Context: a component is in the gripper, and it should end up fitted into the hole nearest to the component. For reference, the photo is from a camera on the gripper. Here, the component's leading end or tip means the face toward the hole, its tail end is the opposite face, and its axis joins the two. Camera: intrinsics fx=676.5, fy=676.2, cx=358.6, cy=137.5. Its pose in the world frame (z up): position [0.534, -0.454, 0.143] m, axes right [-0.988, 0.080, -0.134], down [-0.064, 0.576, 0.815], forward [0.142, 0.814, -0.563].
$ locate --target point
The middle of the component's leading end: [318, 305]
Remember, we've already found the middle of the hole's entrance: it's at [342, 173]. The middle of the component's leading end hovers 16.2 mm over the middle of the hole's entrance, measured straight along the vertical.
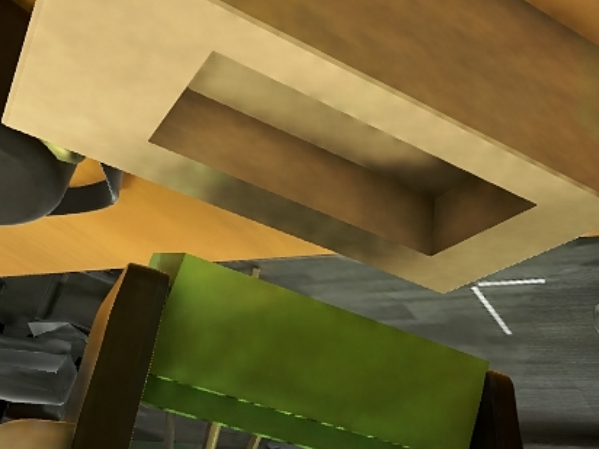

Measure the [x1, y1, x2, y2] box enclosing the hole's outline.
[147, 49, 537, 257]
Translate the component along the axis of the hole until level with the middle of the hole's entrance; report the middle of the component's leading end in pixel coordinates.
[330, 233]
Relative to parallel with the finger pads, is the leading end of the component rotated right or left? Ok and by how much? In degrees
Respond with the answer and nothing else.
2.6° right
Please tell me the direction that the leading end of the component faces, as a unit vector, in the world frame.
[-0.19, -0.25, -0.95]
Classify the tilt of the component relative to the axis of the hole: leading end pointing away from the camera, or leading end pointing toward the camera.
toward
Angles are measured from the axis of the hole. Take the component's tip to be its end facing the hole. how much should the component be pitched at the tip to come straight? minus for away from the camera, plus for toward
-16.8°
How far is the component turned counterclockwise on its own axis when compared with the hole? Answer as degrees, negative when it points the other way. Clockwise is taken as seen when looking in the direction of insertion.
1.5
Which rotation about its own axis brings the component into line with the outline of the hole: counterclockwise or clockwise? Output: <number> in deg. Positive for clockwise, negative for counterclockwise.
1.5
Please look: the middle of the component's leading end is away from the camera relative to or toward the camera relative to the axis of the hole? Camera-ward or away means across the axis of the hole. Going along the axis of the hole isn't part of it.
away
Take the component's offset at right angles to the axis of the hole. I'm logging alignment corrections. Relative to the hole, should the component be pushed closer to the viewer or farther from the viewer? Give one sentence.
It should be pushed closer to the viewer.
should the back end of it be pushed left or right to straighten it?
right
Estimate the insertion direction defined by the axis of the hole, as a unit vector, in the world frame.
[0.00, 0.00, -1.00]
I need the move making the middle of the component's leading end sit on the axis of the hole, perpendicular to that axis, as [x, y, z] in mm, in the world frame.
[-5.1, -24.7, 0.0]
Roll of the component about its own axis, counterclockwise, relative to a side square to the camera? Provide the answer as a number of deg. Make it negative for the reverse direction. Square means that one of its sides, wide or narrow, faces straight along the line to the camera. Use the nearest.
-22.0
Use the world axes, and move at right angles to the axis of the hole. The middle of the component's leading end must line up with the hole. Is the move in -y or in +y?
-y
